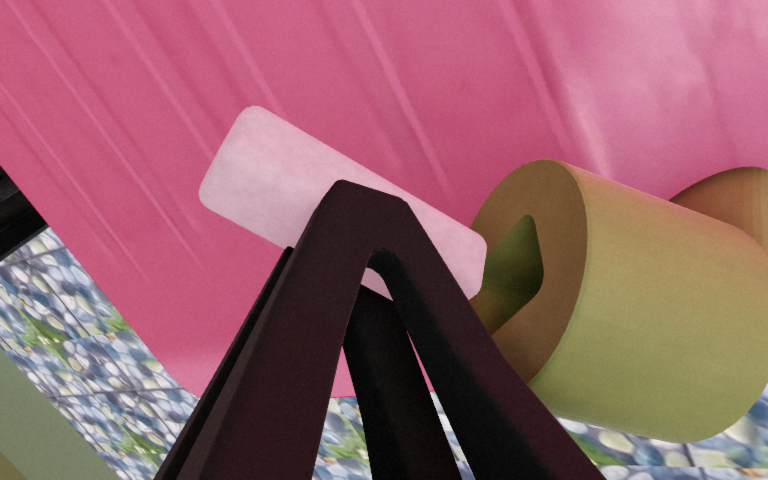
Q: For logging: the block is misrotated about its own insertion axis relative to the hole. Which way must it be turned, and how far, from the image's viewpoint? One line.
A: counterclockwise 4 degrees
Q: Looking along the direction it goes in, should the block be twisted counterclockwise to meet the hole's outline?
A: Yes.
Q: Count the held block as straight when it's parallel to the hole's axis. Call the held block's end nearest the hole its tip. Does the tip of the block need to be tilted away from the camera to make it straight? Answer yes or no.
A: yes
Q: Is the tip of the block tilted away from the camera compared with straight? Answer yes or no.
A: no
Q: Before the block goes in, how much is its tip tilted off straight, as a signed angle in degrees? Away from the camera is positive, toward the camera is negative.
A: -3°
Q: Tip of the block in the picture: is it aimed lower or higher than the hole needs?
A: lower
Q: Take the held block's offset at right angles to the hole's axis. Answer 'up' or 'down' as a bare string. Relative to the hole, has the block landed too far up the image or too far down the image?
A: down
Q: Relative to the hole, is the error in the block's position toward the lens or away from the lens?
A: Toward the lens
